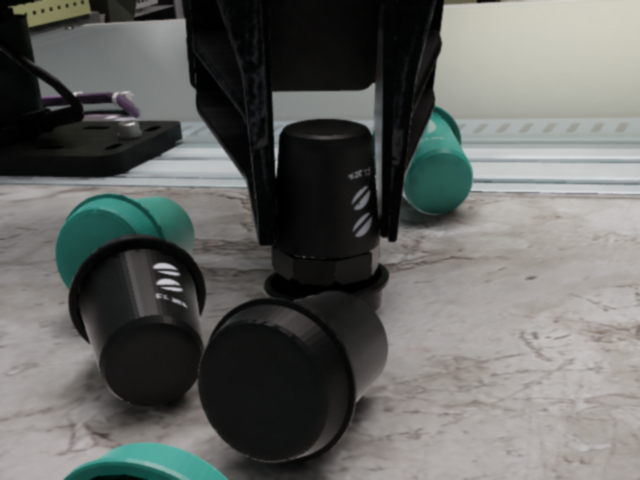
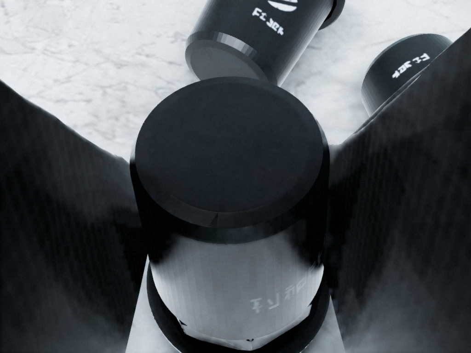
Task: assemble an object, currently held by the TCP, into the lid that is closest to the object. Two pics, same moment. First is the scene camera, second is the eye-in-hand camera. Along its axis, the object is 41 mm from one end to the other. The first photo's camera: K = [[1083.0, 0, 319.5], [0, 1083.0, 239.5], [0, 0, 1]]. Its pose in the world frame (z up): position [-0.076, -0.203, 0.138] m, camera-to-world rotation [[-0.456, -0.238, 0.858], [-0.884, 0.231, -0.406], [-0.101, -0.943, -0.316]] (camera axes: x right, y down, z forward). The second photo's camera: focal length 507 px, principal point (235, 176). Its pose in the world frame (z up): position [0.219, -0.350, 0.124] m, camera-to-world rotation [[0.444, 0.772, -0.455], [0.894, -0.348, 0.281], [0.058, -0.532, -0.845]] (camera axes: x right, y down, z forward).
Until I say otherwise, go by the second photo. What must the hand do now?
Tilt the object's upper end 6 degrees right, pivoting on its bottom. Then slide it straight in.
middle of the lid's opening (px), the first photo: (325, 277)
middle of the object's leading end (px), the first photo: (326, 266)
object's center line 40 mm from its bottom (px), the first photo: (325, 130)
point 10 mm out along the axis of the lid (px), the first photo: (322, 244)
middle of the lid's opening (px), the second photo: (239, 275)
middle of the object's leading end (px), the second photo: (238, 270)
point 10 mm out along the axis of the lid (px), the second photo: (243, 255)
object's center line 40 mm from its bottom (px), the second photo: (228, 146)
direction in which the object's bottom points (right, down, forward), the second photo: [0.04, 0.55, 0.84]
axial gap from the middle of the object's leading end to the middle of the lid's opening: 3.2 mm
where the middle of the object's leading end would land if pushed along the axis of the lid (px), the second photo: (237, 276)
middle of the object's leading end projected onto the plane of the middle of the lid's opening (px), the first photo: (327, 277)
